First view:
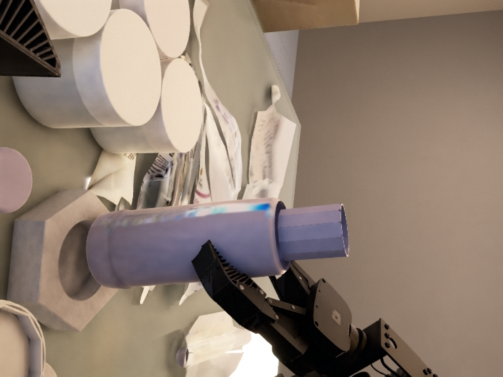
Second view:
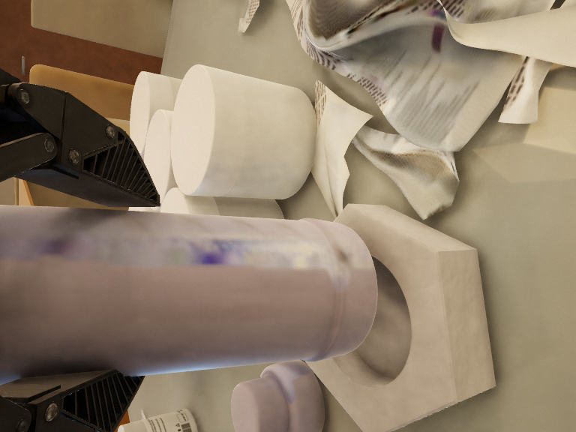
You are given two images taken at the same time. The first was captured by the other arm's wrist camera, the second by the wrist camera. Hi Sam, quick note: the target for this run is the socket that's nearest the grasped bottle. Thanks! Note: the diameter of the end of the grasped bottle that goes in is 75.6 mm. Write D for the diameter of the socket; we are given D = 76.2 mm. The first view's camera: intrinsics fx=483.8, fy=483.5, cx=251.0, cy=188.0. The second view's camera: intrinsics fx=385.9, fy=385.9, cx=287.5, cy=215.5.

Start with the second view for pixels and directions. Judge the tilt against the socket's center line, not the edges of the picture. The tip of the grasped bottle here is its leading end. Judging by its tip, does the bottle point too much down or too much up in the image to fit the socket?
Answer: down
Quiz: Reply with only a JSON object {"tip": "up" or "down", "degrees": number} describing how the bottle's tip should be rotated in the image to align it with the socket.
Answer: {"tip": "up", "degrees": 5}
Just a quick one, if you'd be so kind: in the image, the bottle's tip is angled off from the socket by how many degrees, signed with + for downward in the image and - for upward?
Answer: +5°
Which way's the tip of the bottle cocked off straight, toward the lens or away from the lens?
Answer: Toward
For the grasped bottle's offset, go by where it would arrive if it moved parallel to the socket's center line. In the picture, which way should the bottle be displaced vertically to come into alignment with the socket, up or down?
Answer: Down
